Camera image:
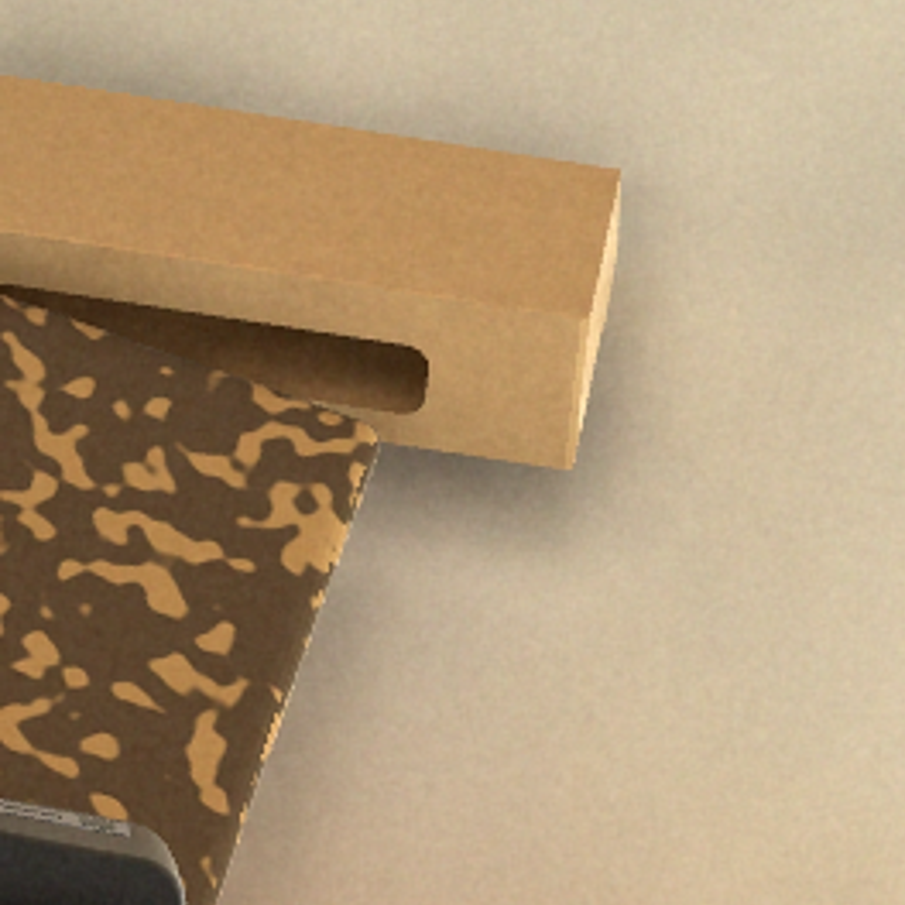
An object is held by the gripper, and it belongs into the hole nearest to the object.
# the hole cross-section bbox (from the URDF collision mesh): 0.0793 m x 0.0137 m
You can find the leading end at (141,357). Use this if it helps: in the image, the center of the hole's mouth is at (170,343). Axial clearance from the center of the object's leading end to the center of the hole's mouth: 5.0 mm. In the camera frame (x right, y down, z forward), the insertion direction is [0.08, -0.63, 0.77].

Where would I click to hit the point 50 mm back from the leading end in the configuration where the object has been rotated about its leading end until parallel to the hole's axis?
(83,566)
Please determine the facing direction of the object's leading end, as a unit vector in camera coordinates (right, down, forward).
[0.23, -0.77, 0.60]
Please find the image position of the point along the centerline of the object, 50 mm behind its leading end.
(40,611)
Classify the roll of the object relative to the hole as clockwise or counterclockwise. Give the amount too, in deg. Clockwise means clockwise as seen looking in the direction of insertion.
clockwise, 9 deg
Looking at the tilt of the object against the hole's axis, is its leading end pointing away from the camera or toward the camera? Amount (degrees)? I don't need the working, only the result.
toward, 14 deg
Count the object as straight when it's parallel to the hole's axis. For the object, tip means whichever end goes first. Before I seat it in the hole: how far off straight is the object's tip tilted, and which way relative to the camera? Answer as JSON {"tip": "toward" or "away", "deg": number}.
{"tip": "toward", "deg": 14}
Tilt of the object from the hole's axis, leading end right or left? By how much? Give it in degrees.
right, 5 deg
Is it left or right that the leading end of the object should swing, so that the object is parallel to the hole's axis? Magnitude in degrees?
left, 5 deg
